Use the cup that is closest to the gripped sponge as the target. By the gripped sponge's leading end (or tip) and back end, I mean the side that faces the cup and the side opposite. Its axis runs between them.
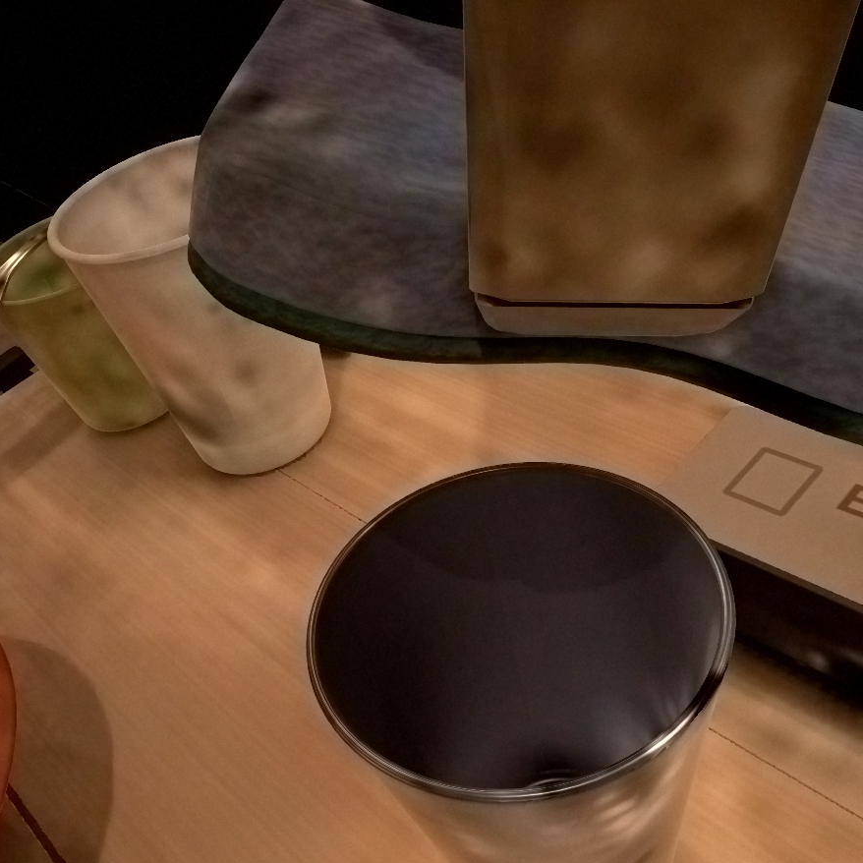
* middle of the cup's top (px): (507, 604)
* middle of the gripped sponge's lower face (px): (574, 258)
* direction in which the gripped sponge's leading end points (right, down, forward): [-0.15, 0.68, 0.71]
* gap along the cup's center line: 49 mm
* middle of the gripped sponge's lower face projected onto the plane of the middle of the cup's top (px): (599, 480)

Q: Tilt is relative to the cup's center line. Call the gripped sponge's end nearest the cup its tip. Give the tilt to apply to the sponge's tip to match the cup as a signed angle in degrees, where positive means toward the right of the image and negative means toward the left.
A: +24°

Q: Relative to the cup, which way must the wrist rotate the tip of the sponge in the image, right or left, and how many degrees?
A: Right, 24 degrees

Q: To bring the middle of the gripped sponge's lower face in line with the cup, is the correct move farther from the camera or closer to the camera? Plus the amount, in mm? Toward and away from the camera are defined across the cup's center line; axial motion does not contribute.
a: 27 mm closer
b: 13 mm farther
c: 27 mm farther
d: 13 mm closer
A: a

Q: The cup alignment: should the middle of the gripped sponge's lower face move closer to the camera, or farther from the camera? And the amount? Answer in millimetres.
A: 27 mm closer

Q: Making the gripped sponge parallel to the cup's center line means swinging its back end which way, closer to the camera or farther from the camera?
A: farther

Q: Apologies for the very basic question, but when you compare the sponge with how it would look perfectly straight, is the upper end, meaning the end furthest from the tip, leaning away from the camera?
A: No
